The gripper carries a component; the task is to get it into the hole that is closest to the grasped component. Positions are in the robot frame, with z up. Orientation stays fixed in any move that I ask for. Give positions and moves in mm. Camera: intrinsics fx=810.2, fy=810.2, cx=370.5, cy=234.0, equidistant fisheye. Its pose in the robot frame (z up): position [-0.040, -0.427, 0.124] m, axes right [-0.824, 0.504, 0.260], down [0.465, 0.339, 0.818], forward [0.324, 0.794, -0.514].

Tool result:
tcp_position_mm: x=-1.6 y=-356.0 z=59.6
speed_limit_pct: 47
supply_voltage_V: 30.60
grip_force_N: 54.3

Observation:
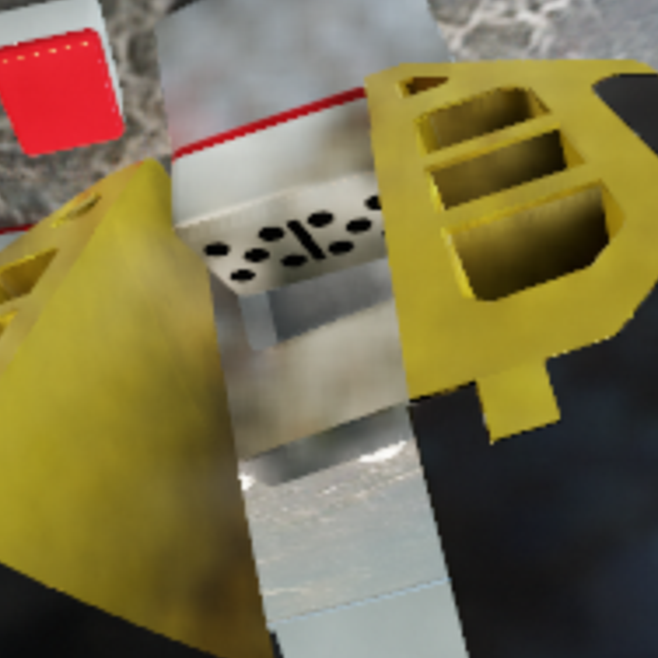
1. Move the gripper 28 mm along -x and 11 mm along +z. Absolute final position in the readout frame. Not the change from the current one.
x=-29.6 y=-356.0 z=70.6

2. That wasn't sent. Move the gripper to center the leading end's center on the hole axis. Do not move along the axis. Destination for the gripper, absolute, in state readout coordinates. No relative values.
x=-2.6 y=-355.8 z=63.4
